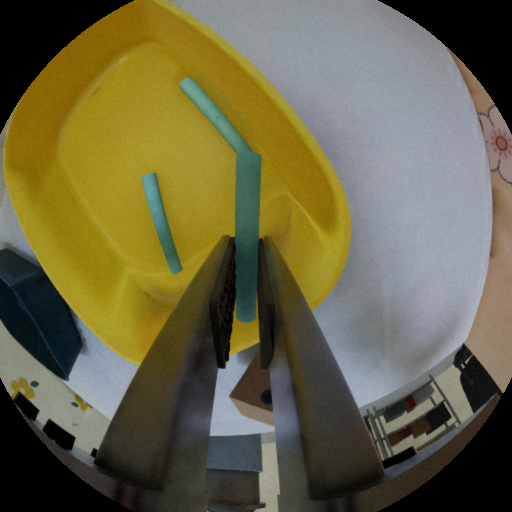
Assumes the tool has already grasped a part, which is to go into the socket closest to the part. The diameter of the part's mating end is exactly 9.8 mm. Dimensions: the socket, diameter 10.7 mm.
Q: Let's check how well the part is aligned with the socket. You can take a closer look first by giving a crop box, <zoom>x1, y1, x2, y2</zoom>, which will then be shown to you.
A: <zoom>170, 210, 420, 460</zoom>
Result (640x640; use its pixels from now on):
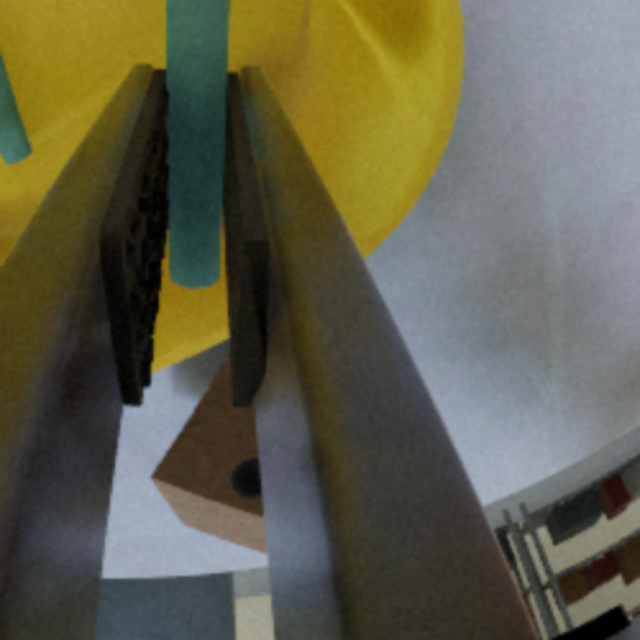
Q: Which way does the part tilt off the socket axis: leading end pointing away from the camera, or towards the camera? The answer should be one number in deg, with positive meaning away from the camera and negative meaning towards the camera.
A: -8.6
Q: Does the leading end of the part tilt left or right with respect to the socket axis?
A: Left
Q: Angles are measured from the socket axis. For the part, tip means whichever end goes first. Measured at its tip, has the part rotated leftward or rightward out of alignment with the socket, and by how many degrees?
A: Leftward, 14.6°
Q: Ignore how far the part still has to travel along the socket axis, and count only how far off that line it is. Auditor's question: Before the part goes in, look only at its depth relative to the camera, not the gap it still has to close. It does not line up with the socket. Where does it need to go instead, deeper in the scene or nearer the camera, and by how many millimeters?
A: Nearer the camera, 4.7 mm
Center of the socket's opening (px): (255, 477)
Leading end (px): (194, 277)
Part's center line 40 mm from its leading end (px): (197, 55)
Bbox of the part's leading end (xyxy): [169, 265, 219, 289]
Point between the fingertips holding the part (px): (196, 133)
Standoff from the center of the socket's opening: 72.3 mm
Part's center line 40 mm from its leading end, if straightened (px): (136, 69)
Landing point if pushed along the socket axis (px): (254, 463)
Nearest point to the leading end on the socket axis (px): (194, 294)
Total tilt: 16.9 degrees
